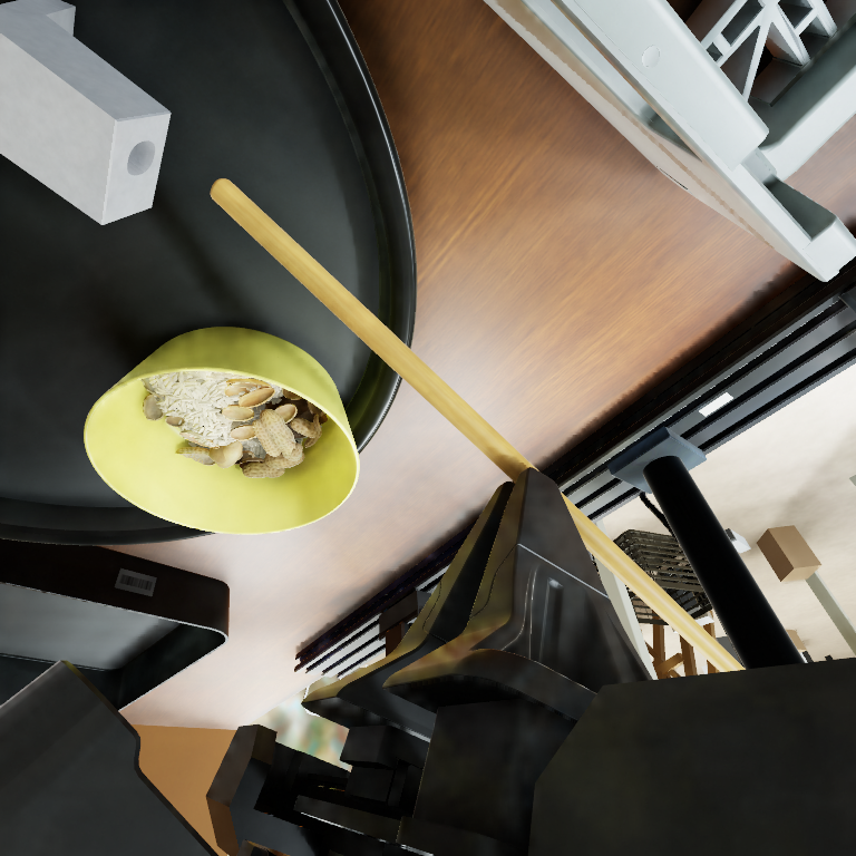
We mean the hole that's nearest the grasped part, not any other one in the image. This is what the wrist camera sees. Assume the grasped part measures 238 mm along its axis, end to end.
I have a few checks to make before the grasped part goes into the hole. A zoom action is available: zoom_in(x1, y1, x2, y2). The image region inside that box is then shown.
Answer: zoom_in(70, 60, 320, 310)
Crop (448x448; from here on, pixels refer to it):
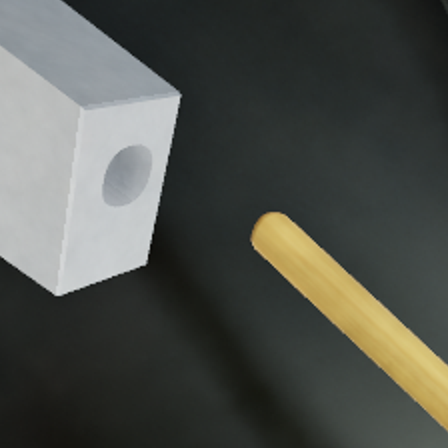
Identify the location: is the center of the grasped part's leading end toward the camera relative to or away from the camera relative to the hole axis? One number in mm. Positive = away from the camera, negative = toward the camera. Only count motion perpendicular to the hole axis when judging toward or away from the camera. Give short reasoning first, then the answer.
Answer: Leading end at (264, 226), hole at (127, 176)
Gap along the axis ≈ 21.8 mm
Pushed straight in, it lands at (141, 132)
Its miss has a component of 11.5 px toward the camera
Scale that way ≈ 4.02 px/mm
Offset = 11.5 / 4.02 = 2.9 mm
Final answer: -2.9
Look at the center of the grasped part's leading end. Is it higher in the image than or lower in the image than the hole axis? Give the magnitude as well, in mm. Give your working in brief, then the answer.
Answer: Leading end at (264, 226), hole at (127, 176)
Gap along the axis ≈ 21.8 mm
Pushed straight in, it lands at (141, 132)
Its miss has a component of 42.9 px up in the image
Scale that way ≈ 6.46 px/mm
Offset = 42.9 / 6.46 = 6.6 mm
Final answer: higher, 6.6 mm
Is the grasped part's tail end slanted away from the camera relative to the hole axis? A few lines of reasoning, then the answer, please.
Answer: If it were straight, the grasped part would be seen about 67° from end-on
It's seen about 60° from end-on
Its tail end leans 67 - 60 = 7° toward the camera, so its leading end points away from the camera
Final answer: no
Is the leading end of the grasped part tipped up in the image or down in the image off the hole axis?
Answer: up
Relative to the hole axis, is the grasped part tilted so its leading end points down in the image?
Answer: no
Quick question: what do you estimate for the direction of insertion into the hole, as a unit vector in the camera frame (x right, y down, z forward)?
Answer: [-0.80, -0.58, -0.18]
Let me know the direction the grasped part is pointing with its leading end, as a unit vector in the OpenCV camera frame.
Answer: [-0.73, -0.68, -0.06]
